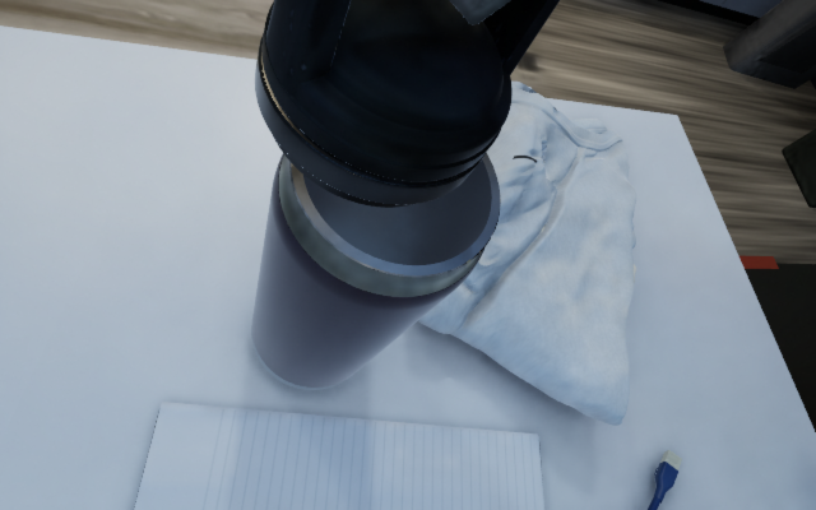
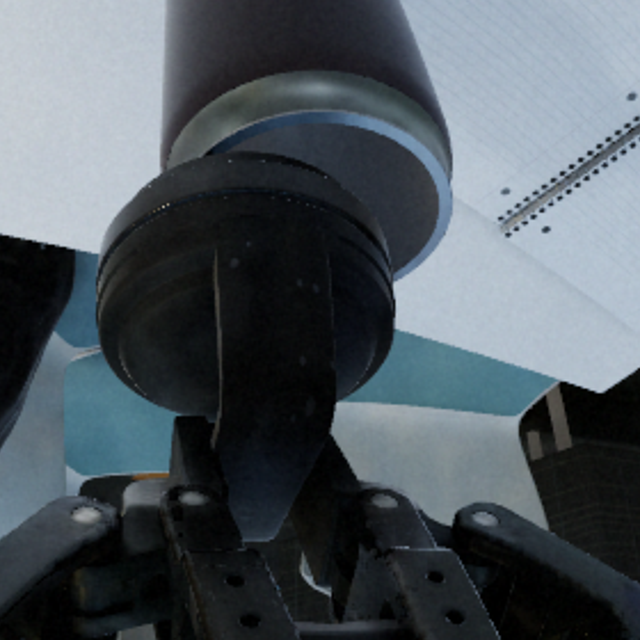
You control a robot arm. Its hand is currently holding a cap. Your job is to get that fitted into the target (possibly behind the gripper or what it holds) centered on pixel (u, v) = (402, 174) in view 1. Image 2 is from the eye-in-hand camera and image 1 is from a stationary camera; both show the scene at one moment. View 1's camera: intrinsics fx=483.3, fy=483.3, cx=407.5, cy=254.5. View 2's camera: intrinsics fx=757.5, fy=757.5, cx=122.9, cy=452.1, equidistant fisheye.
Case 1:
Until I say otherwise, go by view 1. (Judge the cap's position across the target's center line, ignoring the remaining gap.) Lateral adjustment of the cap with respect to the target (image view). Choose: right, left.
Right

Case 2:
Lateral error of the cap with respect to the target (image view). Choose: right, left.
Left

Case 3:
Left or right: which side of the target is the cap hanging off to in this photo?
left

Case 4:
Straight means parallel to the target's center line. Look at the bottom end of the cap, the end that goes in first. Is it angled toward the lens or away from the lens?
toward

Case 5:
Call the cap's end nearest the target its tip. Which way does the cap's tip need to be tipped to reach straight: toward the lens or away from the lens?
Away from the lens, by 3°.

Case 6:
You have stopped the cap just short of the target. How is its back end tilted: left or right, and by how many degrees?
Right, 2°

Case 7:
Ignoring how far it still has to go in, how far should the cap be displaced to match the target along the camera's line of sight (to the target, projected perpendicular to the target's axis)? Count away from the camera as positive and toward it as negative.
-9 mm

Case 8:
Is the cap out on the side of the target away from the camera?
Yes

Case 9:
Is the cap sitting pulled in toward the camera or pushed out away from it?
Pushed out away from the camera, 9 mm.
